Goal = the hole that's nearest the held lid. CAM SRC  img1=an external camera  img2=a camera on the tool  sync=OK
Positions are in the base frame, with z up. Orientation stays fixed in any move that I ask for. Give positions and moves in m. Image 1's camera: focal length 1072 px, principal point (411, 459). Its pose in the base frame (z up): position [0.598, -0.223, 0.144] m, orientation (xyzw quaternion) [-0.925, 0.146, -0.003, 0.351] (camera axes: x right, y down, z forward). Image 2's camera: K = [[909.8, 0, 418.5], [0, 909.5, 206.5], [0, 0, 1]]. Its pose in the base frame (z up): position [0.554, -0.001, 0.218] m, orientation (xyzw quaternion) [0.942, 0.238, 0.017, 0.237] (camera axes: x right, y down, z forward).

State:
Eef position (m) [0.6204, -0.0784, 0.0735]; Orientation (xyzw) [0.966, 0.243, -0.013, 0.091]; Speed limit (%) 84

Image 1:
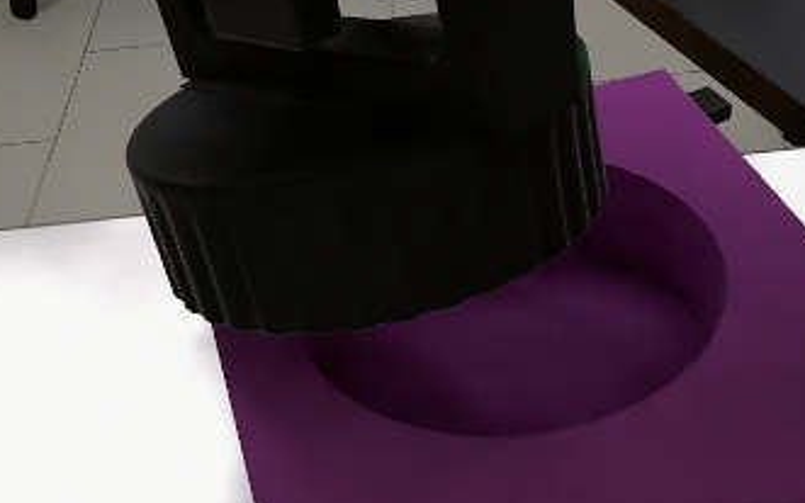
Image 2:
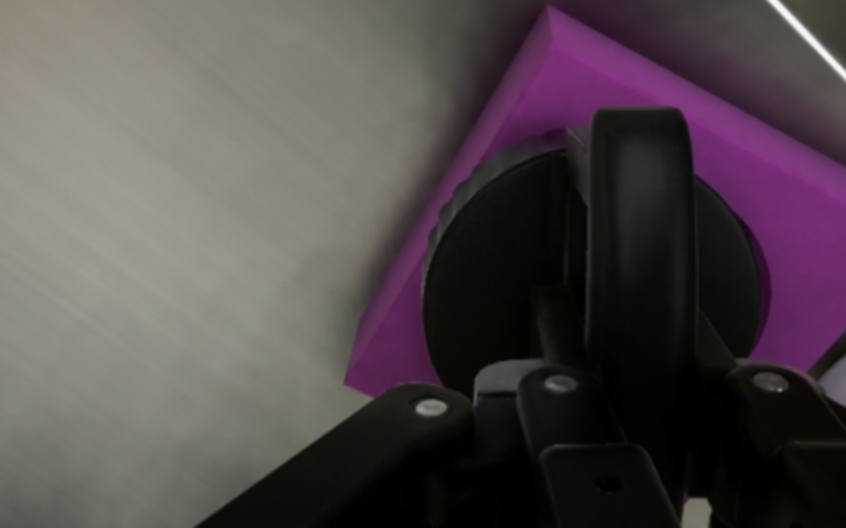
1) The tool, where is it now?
[0.6204, -0.0784, 0.0735]
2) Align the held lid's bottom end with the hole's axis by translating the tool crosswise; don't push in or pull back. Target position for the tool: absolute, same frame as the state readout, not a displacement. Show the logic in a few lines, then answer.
Now at [0.6204, -0.0784, 0.0735]
Move by [0.0172, -0.0066, 0.0000]
x: 0.6204 + 0.0172 = 0.6376
y: -0.0784 - 0.0066 = -0.0850
z: 0.0735 + 0.0000 = 0.0735
Answer: [0.6376, -0.0850, 0.0735]
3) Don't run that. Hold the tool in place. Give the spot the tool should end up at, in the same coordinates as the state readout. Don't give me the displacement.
[0.6204, -0.0784, 0.0735]
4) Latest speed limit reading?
84%
